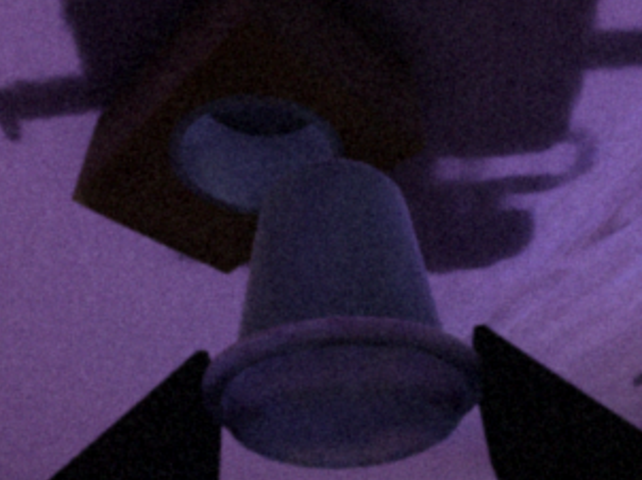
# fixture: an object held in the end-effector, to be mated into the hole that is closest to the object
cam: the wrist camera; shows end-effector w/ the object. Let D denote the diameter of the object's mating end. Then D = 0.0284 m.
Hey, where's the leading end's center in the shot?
(333, 207)
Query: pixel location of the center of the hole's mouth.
(256, 161)
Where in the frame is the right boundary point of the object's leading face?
(402, 209)
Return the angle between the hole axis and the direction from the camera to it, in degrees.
48.5°
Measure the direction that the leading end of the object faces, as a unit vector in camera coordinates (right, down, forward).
[-0.09, -0.65, 0.76]
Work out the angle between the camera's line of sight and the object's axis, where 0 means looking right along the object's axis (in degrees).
46.0°
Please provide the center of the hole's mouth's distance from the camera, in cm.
12.0 cm
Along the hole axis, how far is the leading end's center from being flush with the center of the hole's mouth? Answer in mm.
17 mm
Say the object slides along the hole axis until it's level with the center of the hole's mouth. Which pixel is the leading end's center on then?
(330, 135)
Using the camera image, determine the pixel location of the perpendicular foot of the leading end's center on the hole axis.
(250, 231)
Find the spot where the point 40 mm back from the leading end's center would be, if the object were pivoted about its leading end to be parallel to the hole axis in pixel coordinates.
(342, 435)
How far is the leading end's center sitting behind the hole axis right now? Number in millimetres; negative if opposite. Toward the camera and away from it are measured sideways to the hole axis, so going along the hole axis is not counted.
-8
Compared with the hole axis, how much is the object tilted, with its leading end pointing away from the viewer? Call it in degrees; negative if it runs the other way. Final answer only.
6.9
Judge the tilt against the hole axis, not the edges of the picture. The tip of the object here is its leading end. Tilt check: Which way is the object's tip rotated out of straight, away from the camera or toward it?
The tip is rotated 6.9° away from the camera.
